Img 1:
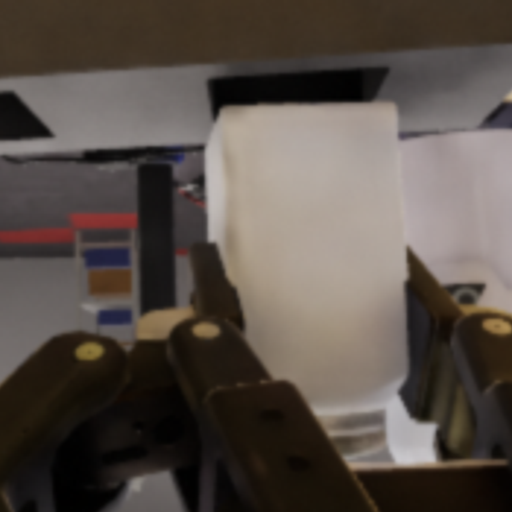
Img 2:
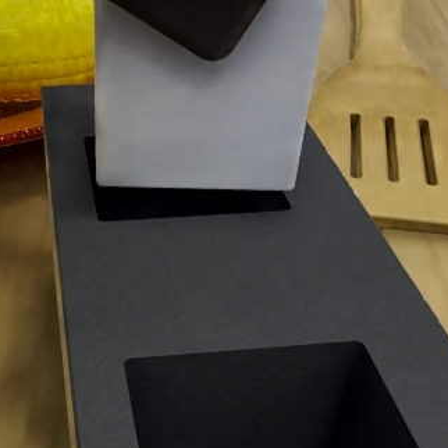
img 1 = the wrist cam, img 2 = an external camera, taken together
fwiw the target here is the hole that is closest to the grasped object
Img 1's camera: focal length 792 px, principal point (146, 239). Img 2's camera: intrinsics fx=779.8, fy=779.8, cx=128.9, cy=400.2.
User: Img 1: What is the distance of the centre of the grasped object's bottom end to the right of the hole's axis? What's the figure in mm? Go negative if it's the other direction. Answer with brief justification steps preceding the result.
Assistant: Leading end at (290, 126), hole at (292, 101)
Gap along the axis ≈ 5.1 mm
Pushed straight in, it lands at (289, 103)
Its miss has a component of 2.8 px to the left
Scale that way ≈ 4.8 px/mm
Offset = 2.8 / 4.8 = 0.6 mm
Answer: -0.6
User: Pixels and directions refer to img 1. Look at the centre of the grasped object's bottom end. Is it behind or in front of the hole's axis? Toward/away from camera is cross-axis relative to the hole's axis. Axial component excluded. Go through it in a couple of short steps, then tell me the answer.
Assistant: Img 1: leading end at (290, 126), hole at (292, 101)
Img 2: leading end at (191, 147), hole at (180, 170)
Let g be the gap along the axis, d the offset away from img 1's camera, and s the offset to the right in img 1
s ≈ -0.6 mm
In img 1 it looks 5.3 mm out along the axis: 0.96 g + 0.29 d = 5.3
In img 2 it looks 1.8 mm across the axis (right is positive): 0.97 d - 0.26 s = 1.8
Solving: g = 5.0 mm, d = 1.7 mm
Answer: behind
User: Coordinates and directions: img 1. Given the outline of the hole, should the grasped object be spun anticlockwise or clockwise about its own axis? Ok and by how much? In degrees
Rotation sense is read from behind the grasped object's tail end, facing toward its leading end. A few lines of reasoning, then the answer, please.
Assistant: Across its leading end, its midline runs from (211, 128) to (370, 124)
Matched to the hole, that would run from (211, 131) to (372, 121)
So it's rolled about 8° clockwise
Answer: anticlockwise, 8 degrees
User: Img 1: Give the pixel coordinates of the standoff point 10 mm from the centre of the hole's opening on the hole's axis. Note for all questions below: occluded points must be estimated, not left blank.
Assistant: (294, 147)
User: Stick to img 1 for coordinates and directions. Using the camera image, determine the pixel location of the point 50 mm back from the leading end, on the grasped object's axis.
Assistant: (303, 364)
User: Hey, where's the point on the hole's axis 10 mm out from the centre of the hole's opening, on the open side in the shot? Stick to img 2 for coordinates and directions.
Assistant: (183, 122)
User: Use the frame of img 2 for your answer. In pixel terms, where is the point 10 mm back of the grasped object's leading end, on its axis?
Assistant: (195, 96)
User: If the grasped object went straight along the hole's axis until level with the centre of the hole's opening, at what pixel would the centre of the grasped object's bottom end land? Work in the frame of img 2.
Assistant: (190, 171)
